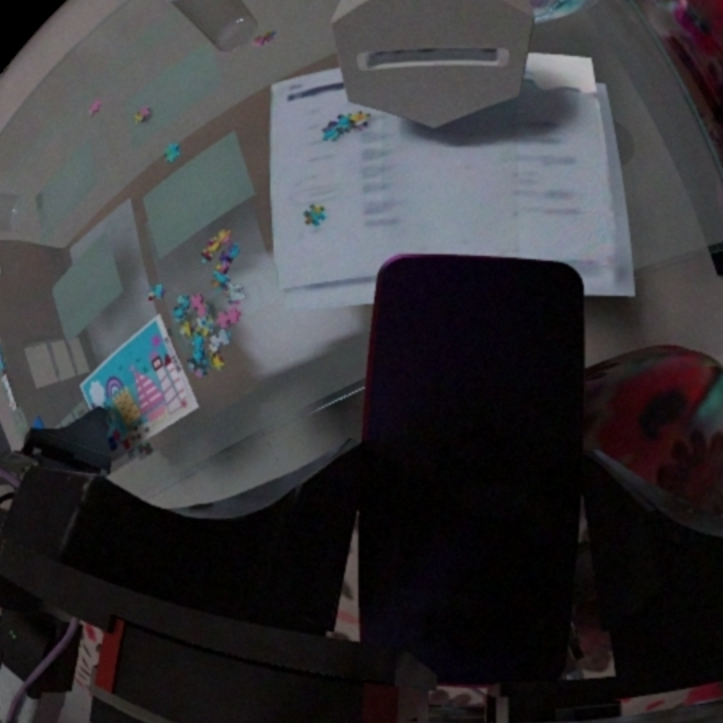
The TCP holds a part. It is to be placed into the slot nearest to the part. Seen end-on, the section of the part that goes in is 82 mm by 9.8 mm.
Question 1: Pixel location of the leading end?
(482, 258)

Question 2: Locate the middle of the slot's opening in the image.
(432, 56)

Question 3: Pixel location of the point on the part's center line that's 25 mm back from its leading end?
(479, 315)

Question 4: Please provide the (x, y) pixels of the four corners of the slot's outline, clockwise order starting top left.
(364, 53), (501, 49), (499, 65), (366, 69)

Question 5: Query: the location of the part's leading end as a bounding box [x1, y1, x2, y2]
[396, 251, 569, 268]

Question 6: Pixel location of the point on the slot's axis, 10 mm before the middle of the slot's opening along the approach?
(432, 63)

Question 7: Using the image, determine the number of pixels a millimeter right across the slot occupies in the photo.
1.6

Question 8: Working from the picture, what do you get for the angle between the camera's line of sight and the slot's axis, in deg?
31.1

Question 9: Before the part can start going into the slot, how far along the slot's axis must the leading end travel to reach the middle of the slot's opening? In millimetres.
171.7 mm

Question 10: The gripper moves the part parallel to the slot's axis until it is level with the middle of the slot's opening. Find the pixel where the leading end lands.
(470, 43)

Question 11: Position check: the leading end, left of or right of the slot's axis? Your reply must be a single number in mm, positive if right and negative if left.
23.5

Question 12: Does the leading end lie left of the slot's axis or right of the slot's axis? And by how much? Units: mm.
23.5 mm right

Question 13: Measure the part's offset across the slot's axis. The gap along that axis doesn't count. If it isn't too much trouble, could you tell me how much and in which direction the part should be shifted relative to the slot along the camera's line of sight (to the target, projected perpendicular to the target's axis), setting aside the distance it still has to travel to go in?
10.1 mm away from the camera

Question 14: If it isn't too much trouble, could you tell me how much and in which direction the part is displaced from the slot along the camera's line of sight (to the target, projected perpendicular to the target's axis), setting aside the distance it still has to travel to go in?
10.1 mm toward the camera

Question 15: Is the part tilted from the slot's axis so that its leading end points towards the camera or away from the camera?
towards

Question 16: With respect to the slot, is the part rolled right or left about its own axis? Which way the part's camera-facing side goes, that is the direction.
left

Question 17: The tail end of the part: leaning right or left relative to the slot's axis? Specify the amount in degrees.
5.0 deg left

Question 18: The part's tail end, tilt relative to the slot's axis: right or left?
left
